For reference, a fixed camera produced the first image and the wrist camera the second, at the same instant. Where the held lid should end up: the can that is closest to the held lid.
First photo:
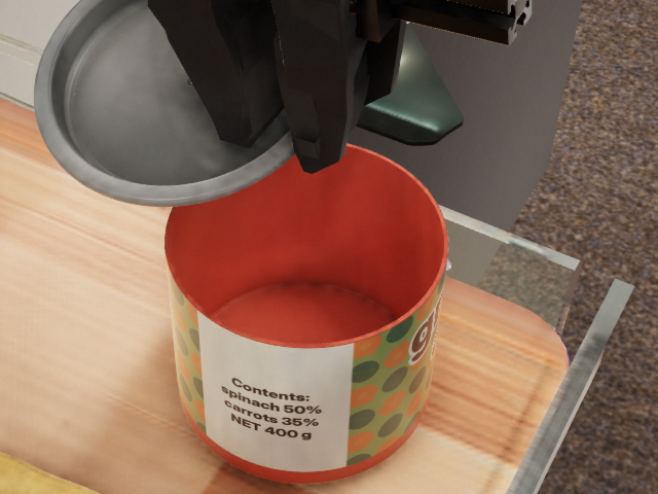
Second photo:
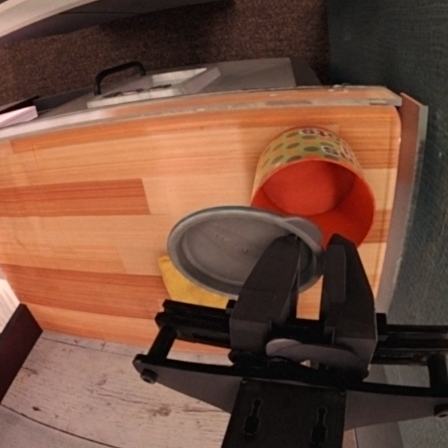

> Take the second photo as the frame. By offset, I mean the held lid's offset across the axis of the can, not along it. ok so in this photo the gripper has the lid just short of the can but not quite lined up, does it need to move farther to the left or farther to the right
farther to the right
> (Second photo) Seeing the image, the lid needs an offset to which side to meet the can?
The right
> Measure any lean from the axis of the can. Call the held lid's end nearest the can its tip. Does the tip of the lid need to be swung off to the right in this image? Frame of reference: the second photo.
No.
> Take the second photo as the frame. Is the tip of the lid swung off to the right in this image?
Yes.
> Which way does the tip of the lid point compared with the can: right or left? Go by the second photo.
Right
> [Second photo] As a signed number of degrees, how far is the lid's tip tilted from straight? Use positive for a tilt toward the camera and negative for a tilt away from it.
+16°
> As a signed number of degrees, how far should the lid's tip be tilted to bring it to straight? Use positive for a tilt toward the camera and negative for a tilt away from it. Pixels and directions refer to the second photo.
-16°
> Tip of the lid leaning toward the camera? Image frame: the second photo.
Yes
